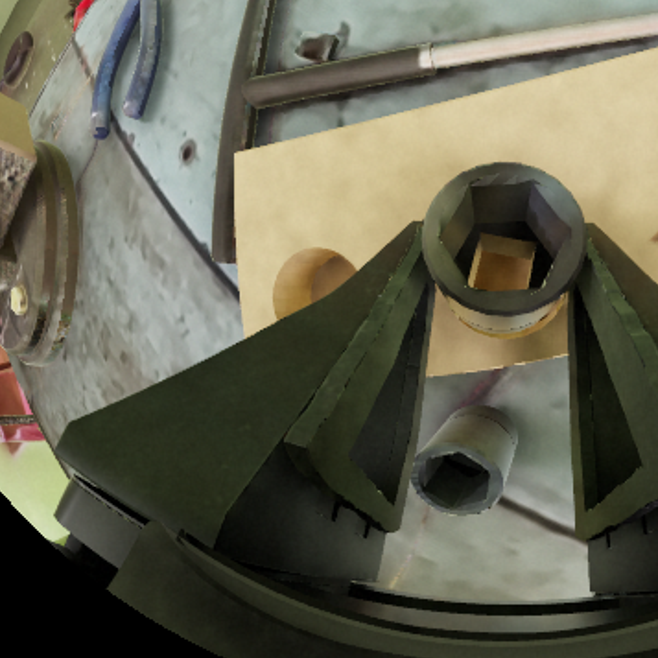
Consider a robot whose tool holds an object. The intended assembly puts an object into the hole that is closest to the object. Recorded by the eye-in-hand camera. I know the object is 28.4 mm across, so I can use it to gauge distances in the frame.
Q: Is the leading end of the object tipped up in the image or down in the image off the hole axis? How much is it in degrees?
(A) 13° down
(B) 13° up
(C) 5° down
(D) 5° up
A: A

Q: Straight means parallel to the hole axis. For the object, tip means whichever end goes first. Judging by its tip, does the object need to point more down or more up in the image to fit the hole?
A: up

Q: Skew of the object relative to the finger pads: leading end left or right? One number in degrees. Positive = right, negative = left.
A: 0

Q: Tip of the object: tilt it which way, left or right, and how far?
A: 9° to the right

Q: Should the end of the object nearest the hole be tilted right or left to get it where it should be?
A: right

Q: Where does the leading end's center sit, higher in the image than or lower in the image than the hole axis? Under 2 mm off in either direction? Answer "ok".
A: ok
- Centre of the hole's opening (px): (504, 277)
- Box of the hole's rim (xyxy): [441, 215, 569, 339]
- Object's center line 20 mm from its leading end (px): (502, 259)

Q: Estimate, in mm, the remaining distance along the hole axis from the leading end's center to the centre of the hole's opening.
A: Hard to tell from nearly end-on: roughly 3 to 16 mm. A look from the side would settle it.
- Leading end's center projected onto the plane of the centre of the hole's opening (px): (504, 278)
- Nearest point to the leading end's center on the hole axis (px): (501, 277)
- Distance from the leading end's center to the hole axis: 0.3 mm
